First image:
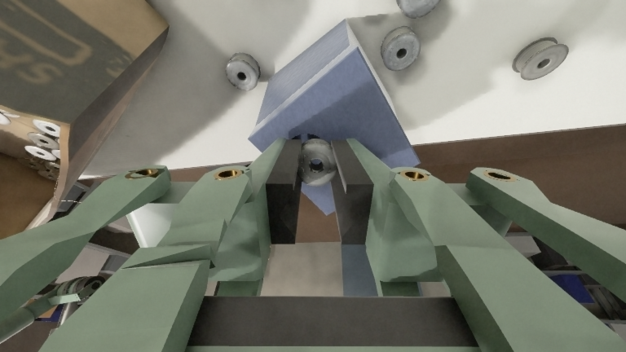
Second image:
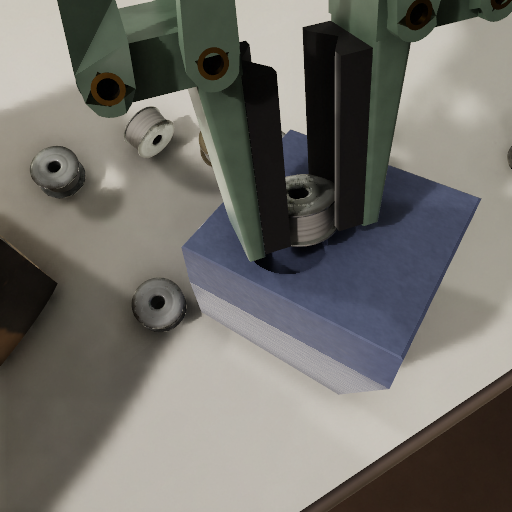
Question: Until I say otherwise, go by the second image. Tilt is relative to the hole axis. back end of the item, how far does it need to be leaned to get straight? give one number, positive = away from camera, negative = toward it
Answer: -12.3°

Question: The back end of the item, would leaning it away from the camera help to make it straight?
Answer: No

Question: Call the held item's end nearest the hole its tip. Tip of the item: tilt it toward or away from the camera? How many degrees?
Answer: Away, 12.3°

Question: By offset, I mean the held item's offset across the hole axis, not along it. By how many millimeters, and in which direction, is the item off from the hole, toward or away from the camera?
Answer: 2 mm away from the camera

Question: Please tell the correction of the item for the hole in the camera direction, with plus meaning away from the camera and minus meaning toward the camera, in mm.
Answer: -2 mm

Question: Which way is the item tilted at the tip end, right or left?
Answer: Right

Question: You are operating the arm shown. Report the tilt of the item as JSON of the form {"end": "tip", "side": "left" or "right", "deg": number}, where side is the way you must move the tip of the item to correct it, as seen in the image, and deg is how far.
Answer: {"end": "tip", "side": "left", "deg": 7.6}

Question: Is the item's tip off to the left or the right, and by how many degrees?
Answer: The right, 7.6°

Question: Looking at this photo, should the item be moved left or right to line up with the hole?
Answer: It should be moved left.
